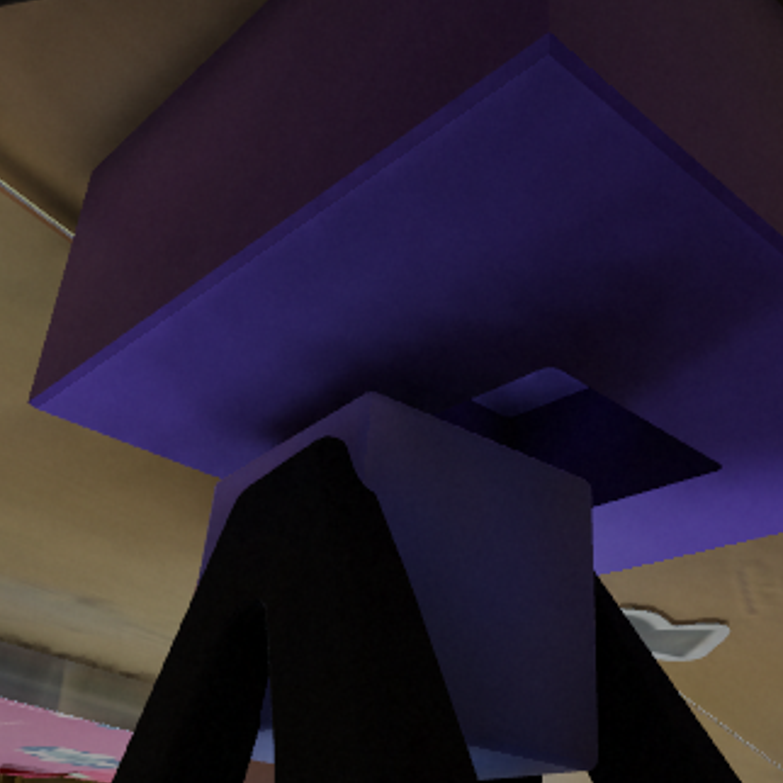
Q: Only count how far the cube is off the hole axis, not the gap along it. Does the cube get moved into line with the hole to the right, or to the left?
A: right
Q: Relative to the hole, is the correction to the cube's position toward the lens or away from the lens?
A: Away from the lens
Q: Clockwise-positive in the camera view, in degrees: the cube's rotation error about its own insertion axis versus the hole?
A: -6°
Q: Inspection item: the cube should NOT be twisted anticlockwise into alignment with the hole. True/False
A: True
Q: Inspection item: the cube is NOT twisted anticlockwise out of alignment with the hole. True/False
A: False
